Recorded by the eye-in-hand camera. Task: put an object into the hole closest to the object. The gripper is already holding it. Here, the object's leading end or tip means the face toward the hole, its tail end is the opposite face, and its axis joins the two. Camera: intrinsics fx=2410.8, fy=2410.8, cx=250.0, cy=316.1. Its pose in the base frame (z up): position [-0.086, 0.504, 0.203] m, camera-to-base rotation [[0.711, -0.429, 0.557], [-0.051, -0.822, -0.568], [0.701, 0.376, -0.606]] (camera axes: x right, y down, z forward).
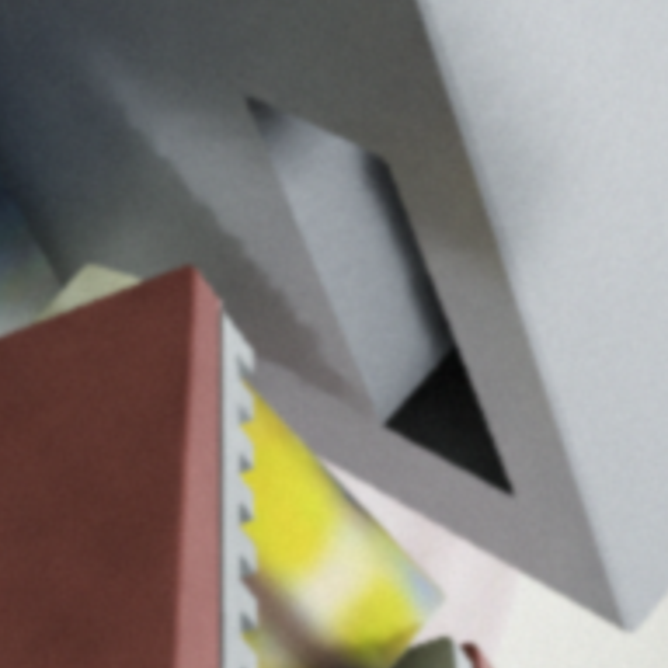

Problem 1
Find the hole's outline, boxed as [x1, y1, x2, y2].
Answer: [242, 93, 515, 498]
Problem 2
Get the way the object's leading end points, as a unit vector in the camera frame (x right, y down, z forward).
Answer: [0.64, -0.73, 0.22]
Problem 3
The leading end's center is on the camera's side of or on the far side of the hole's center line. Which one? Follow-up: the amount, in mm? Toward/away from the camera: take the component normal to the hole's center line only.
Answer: 0.3 mm to the far side
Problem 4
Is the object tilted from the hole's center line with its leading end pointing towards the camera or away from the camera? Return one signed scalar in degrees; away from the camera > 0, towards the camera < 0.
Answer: -7
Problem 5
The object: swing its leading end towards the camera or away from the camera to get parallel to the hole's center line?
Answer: Away
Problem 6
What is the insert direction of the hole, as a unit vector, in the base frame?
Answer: [0.94, 0.34, 0.00]
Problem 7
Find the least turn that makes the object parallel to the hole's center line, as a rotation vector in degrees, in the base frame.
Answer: [-1, 2, -7]
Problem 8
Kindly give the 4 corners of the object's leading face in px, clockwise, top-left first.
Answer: (90, 259), (155, 280), (452, 599), (379, 564)
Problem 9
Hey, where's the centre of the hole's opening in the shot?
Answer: (387, 307)
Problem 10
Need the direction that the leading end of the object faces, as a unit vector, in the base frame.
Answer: [0.89, 0.45, 0.04]
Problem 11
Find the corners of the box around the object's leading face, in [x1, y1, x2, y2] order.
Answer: [90, 259, 452, 599]
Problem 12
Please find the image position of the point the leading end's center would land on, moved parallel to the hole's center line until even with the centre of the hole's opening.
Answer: (388, 310)
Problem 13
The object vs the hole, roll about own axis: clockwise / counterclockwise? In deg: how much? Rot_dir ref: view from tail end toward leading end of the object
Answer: 24 deg counterclockwise
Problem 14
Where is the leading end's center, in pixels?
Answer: (275, 432)
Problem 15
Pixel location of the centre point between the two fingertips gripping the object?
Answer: (233, 538)
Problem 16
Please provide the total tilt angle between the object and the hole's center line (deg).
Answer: 7
